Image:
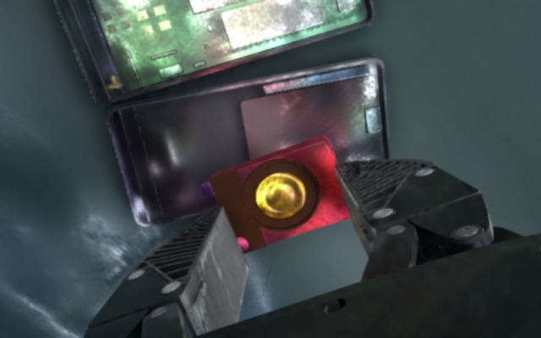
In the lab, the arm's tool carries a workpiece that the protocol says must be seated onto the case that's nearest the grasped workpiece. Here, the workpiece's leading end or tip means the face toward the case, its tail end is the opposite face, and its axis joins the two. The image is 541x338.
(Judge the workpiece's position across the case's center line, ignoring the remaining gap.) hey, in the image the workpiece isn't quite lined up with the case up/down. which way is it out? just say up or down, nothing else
down

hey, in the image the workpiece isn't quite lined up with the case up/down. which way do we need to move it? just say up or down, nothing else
up

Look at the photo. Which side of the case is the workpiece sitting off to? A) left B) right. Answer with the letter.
B

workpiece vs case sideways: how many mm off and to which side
6 mm, right

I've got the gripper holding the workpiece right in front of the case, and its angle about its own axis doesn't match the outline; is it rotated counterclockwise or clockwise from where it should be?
It's rotated 10° counterclockwise from where it should be.

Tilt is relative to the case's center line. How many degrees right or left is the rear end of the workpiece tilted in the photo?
9° left.
